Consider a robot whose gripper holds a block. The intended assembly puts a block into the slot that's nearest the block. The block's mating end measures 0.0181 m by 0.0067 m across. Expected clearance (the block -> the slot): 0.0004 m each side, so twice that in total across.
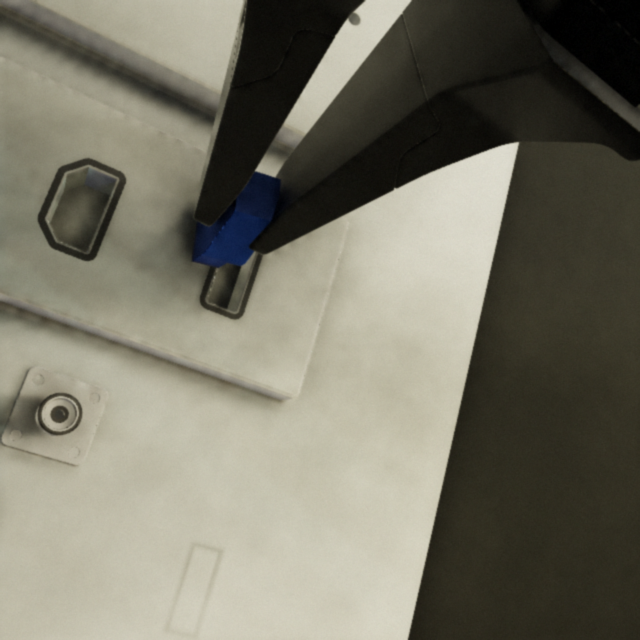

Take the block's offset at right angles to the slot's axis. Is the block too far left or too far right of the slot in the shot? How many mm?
Left, 6.9 mm
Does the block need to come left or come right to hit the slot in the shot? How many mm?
Right, 6.9 mm
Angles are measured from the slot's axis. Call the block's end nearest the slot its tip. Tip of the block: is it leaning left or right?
Left.
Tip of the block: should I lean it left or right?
Right.
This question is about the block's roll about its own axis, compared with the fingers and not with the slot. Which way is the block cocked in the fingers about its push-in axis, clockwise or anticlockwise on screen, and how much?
anticlockwise, 12.4°
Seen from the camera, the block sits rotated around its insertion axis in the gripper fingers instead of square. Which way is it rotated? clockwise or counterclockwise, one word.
counterclockwise
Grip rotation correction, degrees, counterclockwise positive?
-12.4°
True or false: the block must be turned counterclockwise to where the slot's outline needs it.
False
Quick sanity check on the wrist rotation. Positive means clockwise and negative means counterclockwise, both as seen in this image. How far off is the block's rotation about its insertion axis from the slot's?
-11.2°
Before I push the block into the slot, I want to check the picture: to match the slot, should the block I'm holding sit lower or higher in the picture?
lower
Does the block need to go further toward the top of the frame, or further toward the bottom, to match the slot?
Further toward the bottom
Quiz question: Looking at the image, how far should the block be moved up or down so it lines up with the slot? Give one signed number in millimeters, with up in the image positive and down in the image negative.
-8.6 mm
